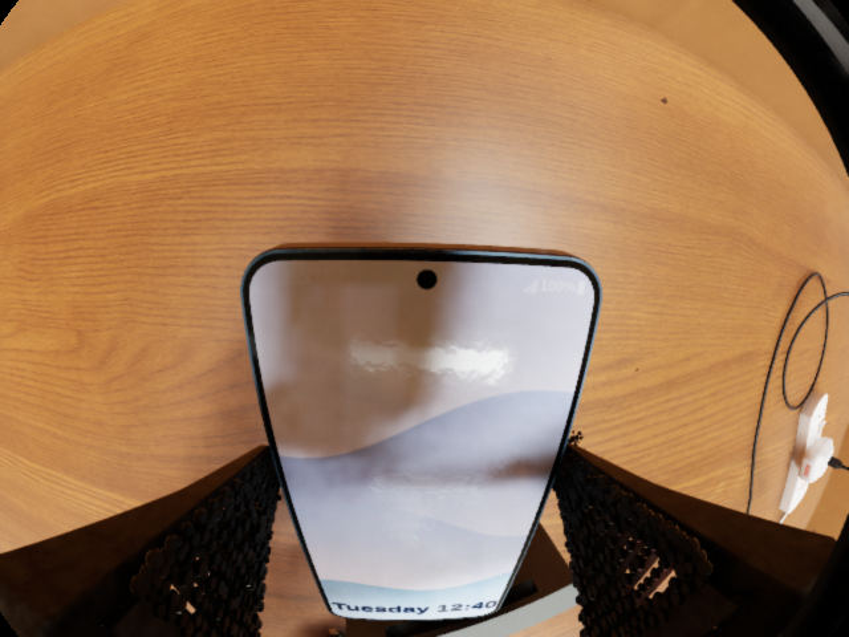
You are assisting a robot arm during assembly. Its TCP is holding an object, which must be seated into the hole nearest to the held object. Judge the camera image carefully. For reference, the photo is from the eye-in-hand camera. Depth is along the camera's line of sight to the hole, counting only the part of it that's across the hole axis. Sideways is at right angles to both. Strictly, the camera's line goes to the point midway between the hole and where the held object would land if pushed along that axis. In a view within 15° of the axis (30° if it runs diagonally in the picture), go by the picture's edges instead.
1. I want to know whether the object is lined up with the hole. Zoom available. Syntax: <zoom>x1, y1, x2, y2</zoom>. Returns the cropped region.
<zoom>90, 107, 620, 637</zoom>
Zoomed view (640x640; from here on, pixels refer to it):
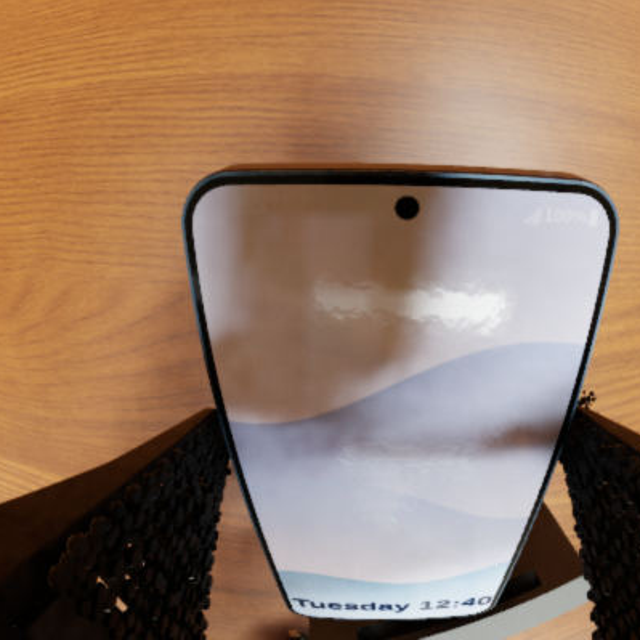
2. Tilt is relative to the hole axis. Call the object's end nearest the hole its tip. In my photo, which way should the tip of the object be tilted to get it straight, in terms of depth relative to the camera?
Toward the camera
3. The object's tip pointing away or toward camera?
away
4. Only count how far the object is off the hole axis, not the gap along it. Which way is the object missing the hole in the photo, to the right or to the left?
It's missing it to the left.
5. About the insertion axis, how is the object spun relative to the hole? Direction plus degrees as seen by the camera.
CW 7°
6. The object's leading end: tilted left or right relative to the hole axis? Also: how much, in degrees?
left, 15°
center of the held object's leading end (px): (391, 612)
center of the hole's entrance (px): (446, 612)
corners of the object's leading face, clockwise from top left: (303, 600), (476, 598), (479, 615), (302, 617)
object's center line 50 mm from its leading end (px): (393, 552)
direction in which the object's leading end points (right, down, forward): [-0.04, 0.94, 0.35]
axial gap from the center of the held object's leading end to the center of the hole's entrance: 15.1 mm
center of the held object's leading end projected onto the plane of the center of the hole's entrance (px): (404, 628)
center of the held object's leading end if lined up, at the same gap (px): (435, 595)
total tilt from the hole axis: 24°
